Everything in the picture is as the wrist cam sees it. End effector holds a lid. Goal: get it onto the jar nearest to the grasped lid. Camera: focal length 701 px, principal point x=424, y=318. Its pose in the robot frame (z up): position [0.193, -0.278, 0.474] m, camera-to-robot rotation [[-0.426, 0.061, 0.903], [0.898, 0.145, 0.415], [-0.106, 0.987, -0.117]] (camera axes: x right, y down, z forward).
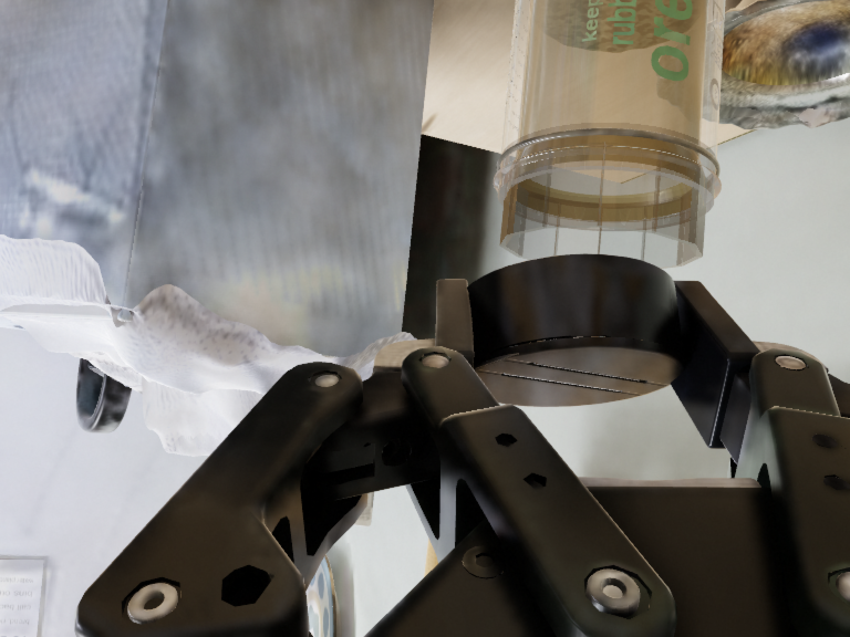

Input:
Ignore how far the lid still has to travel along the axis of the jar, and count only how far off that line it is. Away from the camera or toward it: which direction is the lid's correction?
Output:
Toward the camera.
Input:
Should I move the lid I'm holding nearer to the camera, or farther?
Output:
I should move it nearer.
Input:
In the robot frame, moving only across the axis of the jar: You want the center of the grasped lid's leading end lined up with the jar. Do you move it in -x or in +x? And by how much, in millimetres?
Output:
-x, 11.3 mm
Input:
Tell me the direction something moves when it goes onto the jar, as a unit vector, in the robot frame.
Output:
[0.00, 0.00, -1.00]
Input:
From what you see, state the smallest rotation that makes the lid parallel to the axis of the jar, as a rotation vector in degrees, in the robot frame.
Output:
[0, 16, 0]
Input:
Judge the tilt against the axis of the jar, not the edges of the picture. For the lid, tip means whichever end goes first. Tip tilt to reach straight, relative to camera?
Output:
12.9° toward the camera.
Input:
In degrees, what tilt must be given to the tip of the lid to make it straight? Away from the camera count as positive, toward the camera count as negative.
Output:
-12.9°
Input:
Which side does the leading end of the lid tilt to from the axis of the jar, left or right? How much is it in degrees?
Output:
Left, 9.2°
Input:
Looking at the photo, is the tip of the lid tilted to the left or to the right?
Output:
To the left.
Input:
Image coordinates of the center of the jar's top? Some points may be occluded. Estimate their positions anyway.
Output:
x=597, y=251
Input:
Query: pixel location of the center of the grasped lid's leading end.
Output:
x=563, y=300
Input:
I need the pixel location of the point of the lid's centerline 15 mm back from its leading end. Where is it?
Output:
x=568, y=361
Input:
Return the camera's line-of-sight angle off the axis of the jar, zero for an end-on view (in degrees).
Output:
76.7°
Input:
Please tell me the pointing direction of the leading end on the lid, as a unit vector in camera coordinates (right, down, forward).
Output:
[-0.01, -0.93, 0.36]
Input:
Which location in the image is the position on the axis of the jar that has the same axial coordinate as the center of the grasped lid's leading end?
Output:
x=594, y=296
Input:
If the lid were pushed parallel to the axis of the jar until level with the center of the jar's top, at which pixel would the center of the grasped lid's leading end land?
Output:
x=566, y=258
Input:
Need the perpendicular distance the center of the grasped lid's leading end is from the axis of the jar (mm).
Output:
11.3 mm
